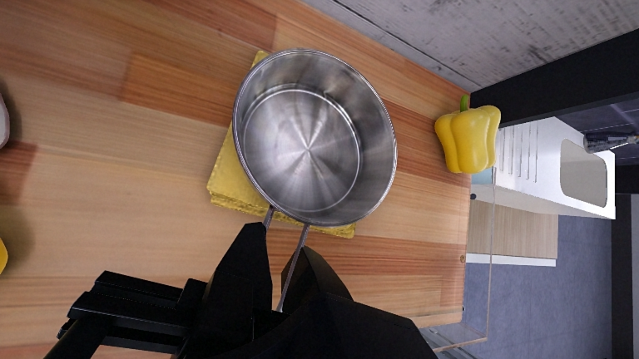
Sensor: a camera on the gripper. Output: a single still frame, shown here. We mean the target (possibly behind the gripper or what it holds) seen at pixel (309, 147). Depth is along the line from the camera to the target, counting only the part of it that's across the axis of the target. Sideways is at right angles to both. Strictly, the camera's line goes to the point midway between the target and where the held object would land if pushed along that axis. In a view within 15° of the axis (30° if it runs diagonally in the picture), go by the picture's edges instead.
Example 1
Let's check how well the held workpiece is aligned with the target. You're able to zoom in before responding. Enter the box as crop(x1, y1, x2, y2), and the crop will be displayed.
crop(70, 0, 380, 310)
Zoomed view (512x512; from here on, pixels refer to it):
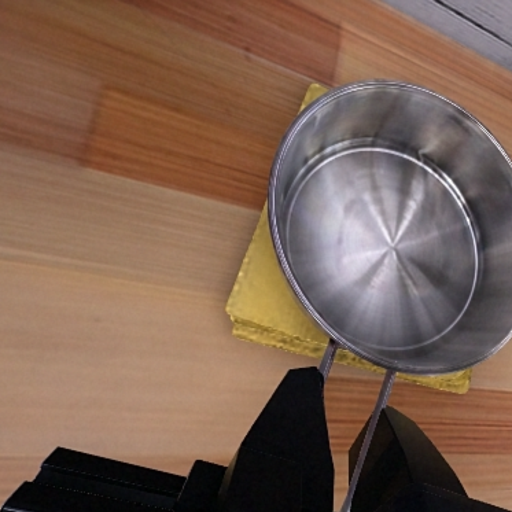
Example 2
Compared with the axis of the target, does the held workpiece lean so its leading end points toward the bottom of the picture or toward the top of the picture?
down
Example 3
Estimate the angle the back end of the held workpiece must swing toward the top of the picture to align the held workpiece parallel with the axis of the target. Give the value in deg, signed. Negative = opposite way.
-4
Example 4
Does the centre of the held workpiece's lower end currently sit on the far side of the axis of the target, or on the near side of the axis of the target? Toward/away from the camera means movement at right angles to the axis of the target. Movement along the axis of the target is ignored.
near side
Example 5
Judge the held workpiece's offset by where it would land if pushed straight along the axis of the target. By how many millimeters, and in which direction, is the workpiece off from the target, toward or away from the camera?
5.5 mm toward the camera
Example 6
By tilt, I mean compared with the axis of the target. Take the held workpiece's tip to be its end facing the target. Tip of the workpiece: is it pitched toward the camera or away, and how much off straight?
Toward, 6°
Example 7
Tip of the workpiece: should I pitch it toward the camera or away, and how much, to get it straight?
Away, 6°
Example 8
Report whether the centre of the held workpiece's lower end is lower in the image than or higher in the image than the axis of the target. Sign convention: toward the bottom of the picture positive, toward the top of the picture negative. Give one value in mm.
0.8
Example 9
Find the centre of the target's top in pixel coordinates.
[395, 243]
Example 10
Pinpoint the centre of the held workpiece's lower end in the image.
[392, 246]
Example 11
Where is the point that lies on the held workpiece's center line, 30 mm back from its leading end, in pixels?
[429, 221]
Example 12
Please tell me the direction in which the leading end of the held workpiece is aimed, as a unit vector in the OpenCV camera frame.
[-0.46, 0.16, 0.88]
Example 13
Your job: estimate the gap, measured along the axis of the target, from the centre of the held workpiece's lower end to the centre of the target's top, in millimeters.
8.8 mm
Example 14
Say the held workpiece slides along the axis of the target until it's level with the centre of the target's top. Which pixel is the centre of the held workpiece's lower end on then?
[385, 250]
